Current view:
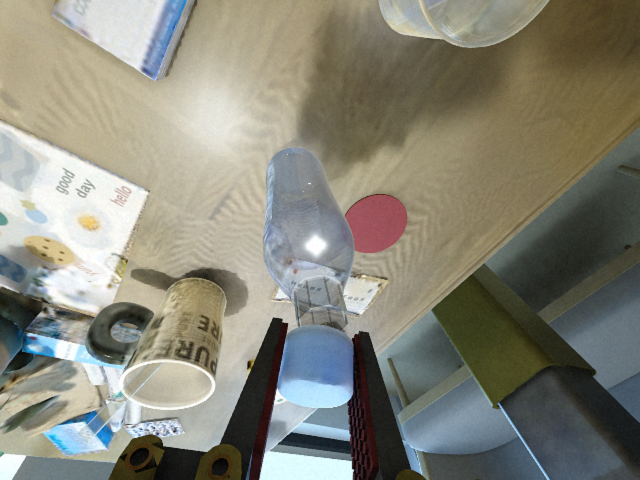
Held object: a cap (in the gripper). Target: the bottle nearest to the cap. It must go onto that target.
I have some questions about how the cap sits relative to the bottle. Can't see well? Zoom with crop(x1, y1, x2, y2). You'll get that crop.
crop(210, 260, 370, 420)
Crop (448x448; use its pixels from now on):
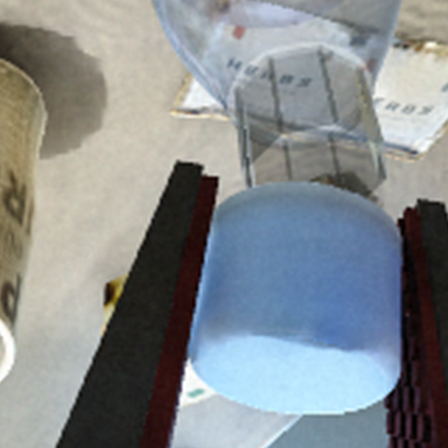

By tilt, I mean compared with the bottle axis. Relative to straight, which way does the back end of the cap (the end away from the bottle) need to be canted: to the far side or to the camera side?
Camera side

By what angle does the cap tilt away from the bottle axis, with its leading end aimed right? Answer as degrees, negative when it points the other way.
12.8

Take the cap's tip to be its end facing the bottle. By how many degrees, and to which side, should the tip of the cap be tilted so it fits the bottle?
12.8° to the left

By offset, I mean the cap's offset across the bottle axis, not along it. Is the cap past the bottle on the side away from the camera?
Yes

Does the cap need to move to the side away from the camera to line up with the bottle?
No

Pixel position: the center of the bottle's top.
[315, 173]

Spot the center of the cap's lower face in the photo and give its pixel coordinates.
[304, 232]

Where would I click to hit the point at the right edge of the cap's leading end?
[401, 234]

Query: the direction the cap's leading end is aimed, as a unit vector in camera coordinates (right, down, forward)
[0.07, -0.64, 0.77]

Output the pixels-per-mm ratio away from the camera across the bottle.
3.8

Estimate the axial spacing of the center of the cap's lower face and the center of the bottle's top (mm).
9.0 mm

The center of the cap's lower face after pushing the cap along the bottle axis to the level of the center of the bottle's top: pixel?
[297, 189]
